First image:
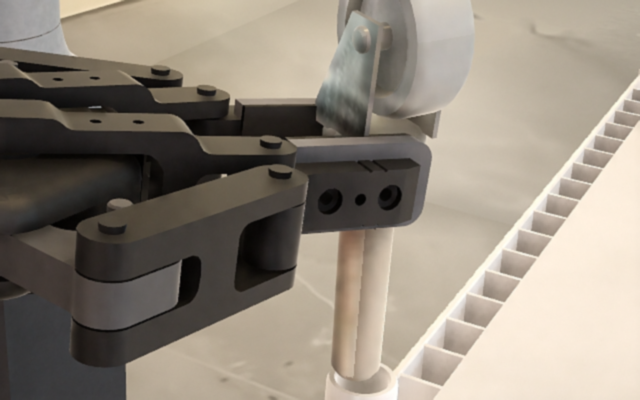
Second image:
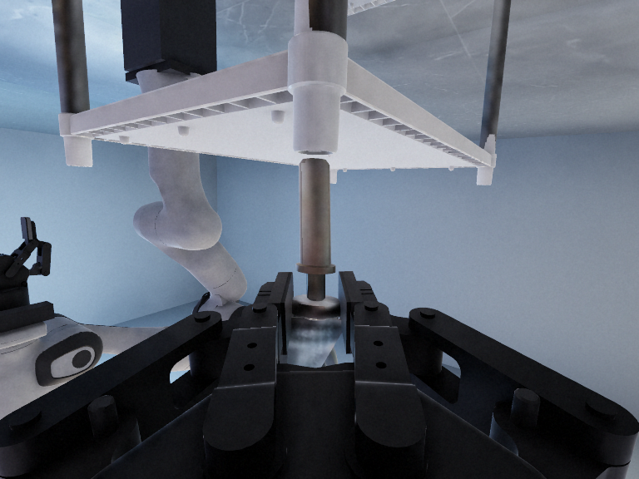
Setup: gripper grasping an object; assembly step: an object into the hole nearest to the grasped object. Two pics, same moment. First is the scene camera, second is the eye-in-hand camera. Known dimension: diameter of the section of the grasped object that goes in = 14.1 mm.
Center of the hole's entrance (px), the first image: x=362, y=377
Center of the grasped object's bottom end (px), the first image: x=353, y=371
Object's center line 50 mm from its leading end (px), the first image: x=367, y=208
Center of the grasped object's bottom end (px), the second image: x=314, y=159
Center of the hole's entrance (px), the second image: x=315, y=152
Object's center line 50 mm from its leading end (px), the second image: x=312, y=269
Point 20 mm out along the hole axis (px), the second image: x=314, y=197
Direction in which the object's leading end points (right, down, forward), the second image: [0.02, -0.99, -0.15]
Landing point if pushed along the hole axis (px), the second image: x=314, y=151
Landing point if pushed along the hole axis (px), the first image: x=353, y=380

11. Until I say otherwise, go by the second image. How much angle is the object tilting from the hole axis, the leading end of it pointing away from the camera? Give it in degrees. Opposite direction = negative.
0

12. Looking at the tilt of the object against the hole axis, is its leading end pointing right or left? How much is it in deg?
0°

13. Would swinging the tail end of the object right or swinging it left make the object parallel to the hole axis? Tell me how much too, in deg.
0°

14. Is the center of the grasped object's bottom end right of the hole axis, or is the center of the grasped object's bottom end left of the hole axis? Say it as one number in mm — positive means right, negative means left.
-0.4

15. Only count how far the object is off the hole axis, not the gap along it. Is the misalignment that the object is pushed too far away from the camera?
No

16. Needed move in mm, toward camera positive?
-3.2 mm
